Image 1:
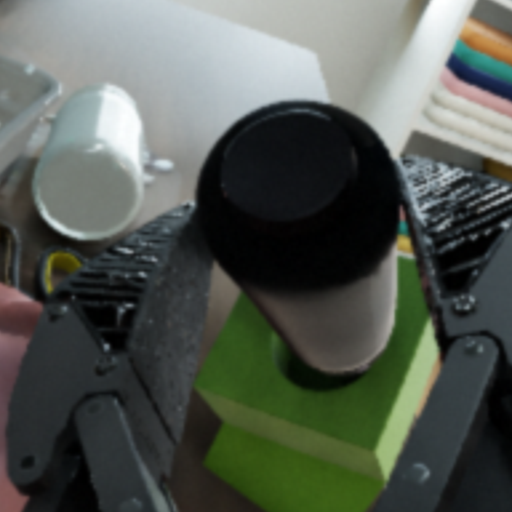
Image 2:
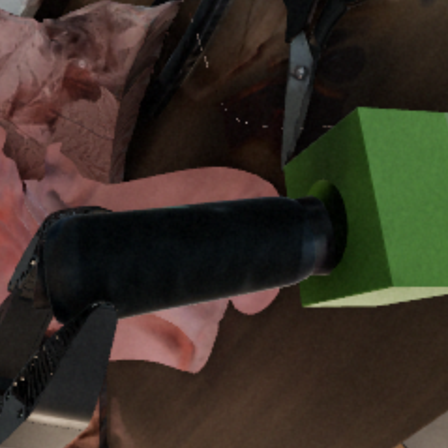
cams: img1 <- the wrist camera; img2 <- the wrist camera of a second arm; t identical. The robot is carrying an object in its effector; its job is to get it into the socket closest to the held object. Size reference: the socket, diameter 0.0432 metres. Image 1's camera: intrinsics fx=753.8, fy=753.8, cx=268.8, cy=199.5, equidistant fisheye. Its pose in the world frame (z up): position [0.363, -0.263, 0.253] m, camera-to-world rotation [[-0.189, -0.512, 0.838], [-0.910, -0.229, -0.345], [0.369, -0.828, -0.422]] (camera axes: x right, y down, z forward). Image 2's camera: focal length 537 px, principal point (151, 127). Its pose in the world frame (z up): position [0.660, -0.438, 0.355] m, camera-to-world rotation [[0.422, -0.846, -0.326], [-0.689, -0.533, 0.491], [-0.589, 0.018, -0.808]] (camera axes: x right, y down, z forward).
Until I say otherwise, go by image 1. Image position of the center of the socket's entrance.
(325, 339)
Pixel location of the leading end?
(341, 328)
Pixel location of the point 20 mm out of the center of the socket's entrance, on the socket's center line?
(316, 315)
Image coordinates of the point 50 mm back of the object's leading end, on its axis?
(326, 285)
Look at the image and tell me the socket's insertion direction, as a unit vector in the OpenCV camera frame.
[0.23, 0.58, 0.78]
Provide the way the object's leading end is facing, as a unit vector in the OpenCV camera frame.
[0.18, 0.43, 0.88]
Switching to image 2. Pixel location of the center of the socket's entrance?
(323, 224)
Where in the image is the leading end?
(319, 234)
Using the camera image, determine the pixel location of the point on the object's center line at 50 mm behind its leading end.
(216, 249)
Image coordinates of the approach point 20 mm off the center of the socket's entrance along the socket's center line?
(284, 223)
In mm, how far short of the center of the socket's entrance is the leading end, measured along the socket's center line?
5.0 mm
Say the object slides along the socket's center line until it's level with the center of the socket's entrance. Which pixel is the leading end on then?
(329, 234)
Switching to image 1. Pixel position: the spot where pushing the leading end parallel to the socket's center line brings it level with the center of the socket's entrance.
(343, 334)
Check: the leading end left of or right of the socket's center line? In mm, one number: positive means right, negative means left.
6.8
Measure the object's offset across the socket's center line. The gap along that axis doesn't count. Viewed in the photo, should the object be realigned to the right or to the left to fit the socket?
Left
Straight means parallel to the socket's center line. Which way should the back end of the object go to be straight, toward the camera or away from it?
Away from the camera, by 11.0°.
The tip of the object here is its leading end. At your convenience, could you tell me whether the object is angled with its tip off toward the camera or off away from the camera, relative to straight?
Away
